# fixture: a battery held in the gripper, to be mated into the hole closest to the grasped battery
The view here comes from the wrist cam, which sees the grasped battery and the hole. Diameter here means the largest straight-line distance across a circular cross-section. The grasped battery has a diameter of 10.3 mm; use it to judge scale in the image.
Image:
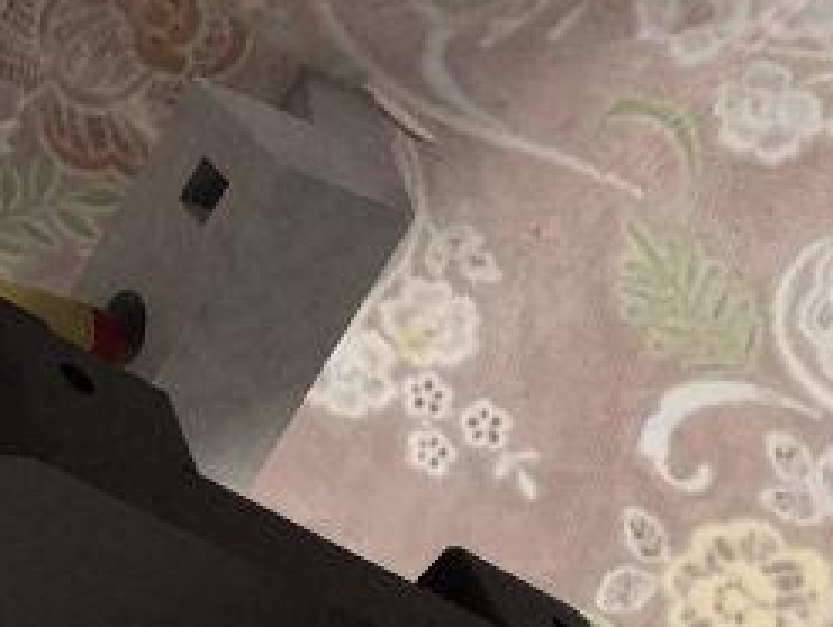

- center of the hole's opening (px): (122, 328)
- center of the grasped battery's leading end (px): (105, 343)
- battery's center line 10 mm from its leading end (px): (63, 331)
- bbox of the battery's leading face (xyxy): [85, 314, 126, 374]
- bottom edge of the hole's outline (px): (114, 368)
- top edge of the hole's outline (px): (130, 289)
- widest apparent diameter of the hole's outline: 80 px
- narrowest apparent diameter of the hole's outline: 46 px
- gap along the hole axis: 2.7 mm
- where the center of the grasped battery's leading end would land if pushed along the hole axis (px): (118, 347)
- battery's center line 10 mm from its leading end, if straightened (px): (57, 330)

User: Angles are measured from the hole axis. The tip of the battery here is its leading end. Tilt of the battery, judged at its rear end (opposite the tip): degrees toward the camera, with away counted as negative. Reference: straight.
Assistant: 8°
